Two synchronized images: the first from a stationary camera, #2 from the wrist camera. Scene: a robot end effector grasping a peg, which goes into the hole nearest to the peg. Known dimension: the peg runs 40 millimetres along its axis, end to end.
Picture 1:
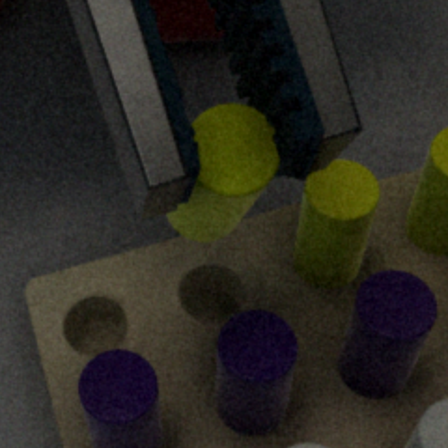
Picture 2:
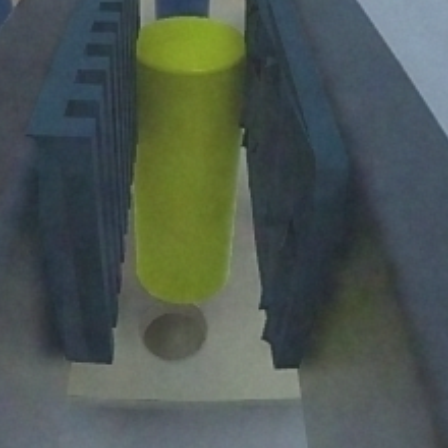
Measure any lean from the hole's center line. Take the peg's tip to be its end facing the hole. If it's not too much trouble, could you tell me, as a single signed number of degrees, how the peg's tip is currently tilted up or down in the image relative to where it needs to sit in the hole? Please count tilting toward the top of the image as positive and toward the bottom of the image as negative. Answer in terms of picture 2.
-21°

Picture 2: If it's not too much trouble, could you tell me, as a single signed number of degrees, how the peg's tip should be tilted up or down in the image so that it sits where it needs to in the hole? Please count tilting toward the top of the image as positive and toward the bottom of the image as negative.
+21°

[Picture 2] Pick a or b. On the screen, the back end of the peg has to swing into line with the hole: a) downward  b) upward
a

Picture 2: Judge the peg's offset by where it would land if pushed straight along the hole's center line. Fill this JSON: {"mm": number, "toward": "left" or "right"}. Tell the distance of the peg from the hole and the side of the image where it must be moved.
{"mm": 1.8, "toward": "left"}

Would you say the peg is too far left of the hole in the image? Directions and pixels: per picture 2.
No
